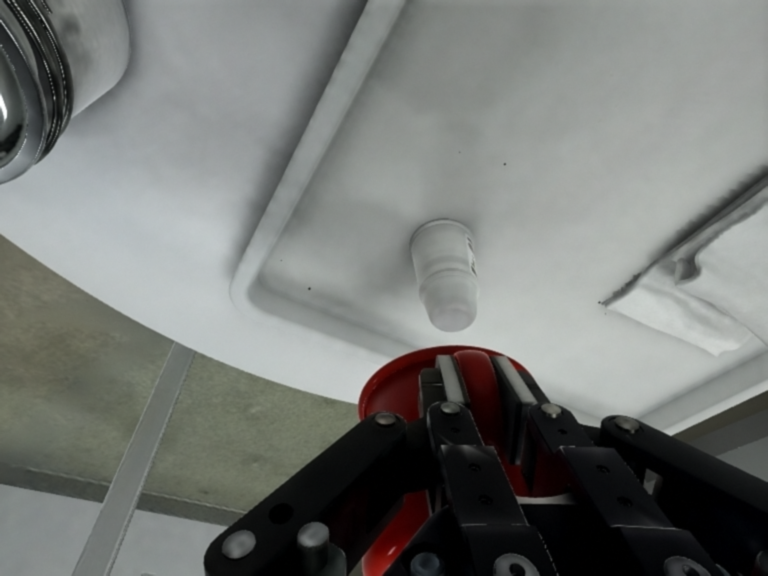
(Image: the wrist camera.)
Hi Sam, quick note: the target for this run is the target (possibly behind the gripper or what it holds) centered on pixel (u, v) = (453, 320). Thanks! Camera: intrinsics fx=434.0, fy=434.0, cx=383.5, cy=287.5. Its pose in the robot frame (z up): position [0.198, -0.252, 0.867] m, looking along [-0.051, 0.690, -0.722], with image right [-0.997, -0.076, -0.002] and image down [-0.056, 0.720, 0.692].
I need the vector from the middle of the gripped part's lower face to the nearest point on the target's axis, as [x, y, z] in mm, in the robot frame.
[-7.5, -8.8, 0.0]
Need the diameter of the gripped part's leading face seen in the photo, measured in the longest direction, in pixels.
179 px
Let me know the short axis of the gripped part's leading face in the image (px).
112 px
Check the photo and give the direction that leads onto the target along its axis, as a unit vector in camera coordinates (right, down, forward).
[0.00, -0.69, 0.72]
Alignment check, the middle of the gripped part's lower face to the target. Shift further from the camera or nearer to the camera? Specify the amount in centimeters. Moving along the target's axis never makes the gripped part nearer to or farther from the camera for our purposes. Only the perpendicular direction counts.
nearer, 0.66 cm
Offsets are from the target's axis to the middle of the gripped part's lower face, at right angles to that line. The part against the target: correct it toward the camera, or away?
toward the camera
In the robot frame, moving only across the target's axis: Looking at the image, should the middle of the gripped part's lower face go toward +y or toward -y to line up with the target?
-y
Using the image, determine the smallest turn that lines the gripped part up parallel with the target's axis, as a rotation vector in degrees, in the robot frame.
[-7, -1, 0]
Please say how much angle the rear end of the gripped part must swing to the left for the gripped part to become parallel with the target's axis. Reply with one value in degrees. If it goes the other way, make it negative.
0.9
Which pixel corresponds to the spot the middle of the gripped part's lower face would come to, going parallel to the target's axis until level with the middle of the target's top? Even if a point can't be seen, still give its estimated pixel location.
(438, 329)
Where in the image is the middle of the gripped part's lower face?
(447, 406)
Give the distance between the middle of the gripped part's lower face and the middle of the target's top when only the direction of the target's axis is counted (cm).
5.15 cm
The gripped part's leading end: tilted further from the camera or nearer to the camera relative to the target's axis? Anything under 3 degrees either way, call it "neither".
further
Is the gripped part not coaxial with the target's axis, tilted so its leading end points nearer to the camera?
no
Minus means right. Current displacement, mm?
9.6 mm
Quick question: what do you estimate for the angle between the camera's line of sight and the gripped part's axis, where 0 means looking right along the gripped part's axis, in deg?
52.6 degrees
